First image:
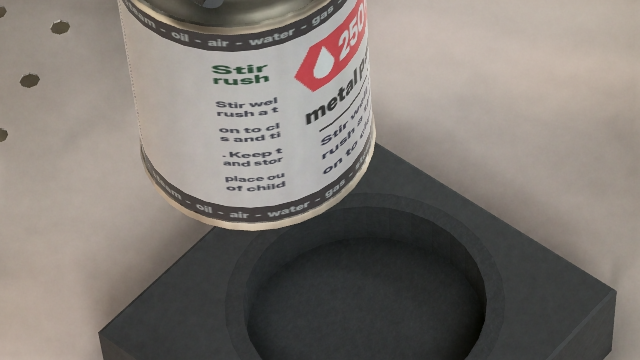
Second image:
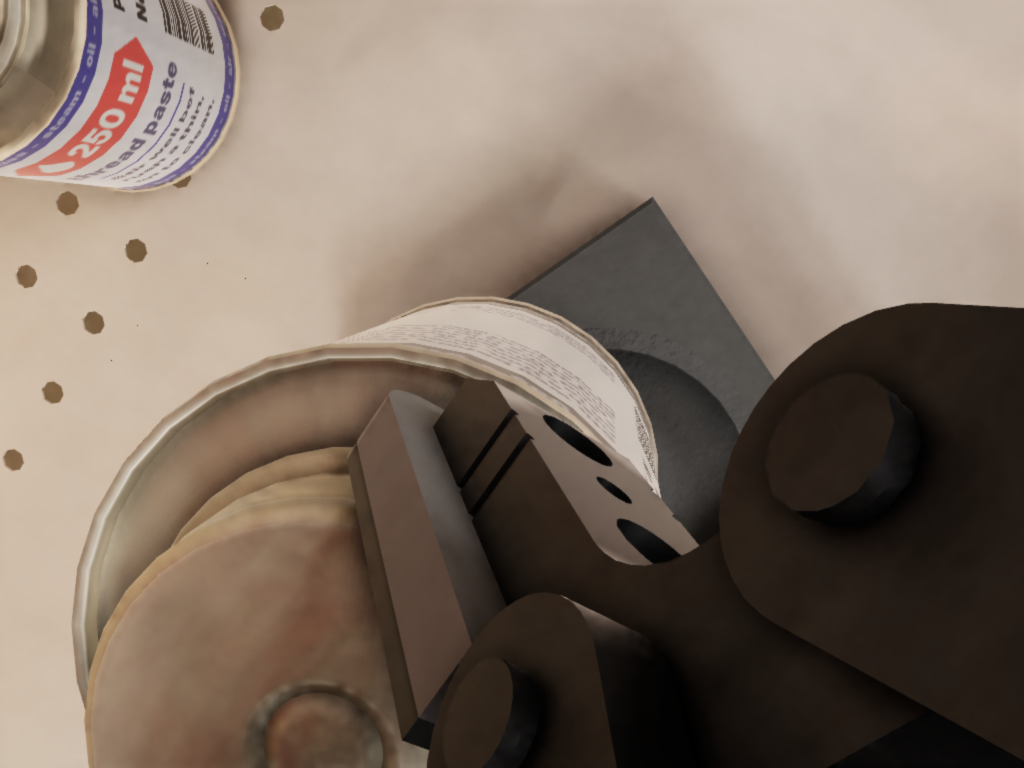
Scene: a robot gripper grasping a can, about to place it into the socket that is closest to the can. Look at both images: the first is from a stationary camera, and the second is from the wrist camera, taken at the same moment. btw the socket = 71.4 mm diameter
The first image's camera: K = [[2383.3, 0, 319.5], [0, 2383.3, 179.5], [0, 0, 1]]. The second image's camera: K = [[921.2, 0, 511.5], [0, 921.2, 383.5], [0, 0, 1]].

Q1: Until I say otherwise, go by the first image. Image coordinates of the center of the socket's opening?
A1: (364, 301)
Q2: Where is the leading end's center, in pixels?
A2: (257, 138)
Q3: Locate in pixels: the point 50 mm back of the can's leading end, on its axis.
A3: (244, 14)
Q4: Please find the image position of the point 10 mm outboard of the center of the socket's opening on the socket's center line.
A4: (363, 280)
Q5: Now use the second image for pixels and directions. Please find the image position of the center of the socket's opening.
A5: (605, 489)
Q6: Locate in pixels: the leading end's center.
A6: (481, 471)
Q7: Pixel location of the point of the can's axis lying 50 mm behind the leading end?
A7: (429, 562)
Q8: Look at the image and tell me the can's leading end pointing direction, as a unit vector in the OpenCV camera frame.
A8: [0.11, -0.15, 0.98]
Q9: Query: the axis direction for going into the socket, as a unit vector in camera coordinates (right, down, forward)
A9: [0.10, -0.16, 0.98]
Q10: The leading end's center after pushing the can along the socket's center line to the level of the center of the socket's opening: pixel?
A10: (512, 412)
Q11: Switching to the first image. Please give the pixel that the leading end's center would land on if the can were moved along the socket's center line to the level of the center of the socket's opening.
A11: (270, 269)
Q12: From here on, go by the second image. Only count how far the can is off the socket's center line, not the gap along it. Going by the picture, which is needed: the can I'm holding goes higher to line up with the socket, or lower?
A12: lower
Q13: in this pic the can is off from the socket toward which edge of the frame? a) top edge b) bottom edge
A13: a
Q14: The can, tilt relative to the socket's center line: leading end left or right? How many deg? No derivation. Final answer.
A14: 0 degrees
